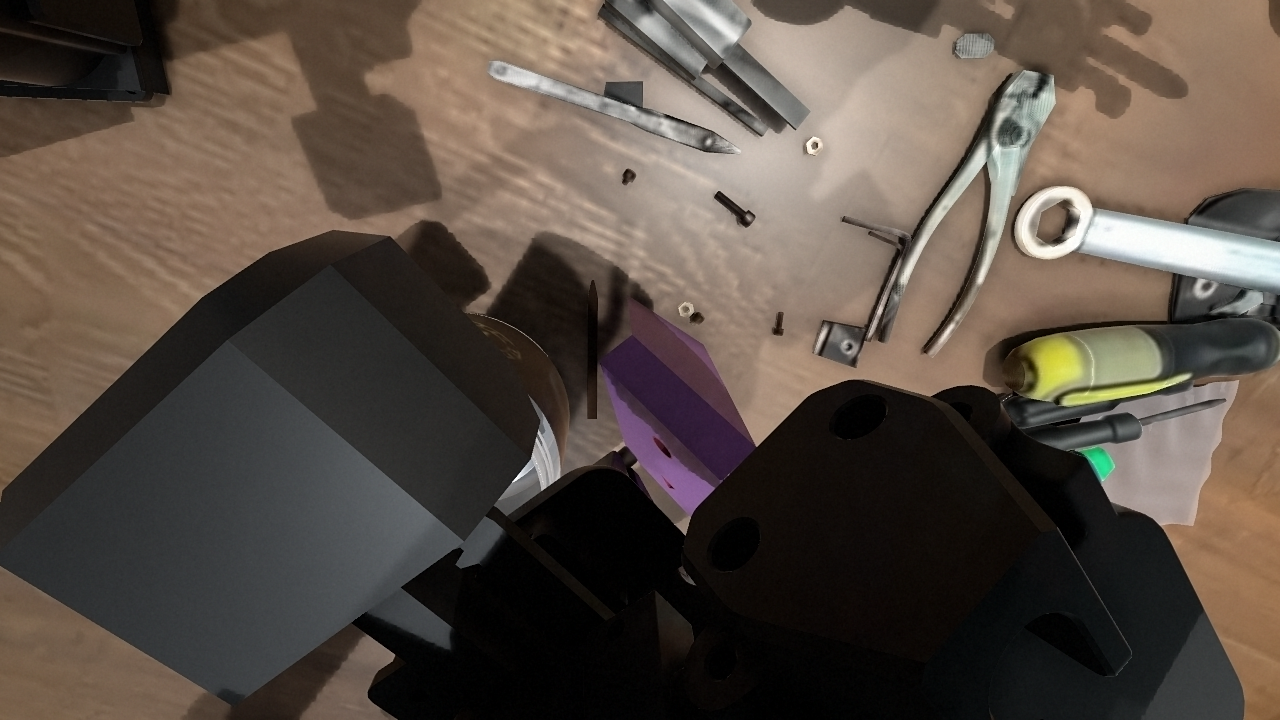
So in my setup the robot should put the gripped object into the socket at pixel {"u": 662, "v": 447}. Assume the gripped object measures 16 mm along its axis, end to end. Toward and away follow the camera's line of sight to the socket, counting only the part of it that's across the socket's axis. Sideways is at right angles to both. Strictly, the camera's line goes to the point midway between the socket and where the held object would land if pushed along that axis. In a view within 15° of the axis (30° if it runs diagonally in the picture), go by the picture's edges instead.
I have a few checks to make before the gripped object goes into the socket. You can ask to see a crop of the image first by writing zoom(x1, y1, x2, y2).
zoom(590, 350, 700, 460)
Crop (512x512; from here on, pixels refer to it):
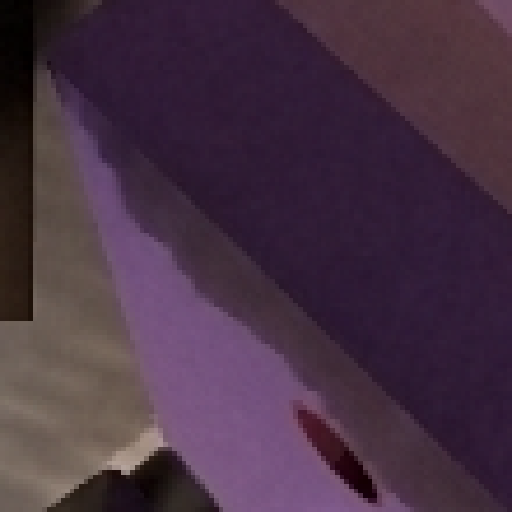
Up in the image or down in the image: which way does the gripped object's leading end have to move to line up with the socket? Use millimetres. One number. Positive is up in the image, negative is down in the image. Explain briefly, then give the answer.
Leading end at (196, 478), socket at (337, 455)
Gap along the axis ≈ 12.3 mm
Pushed straight in, it lands at (325, 368)
Its miss has a component of 73.6 px up in the image
Scale that way ≈ 13.46 px/mm
Offset = 73.6 / 13.46 = 5.5 mm
Answer: -5.5
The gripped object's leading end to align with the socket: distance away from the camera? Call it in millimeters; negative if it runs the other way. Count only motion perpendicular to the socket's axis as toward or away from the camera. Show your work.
Leading end at (196, 478), socket at (337, 455)
Gap along the axis ≈ 12.3 mm
Pushed straight in, it lands at (325, 368)
Its miss has a component of 47.2 px closer to the camera
Scale that way ≈ 3.0 px/mm
Offset = 47.2 / 3.0 = 15.7 mm
Answer: 15.7
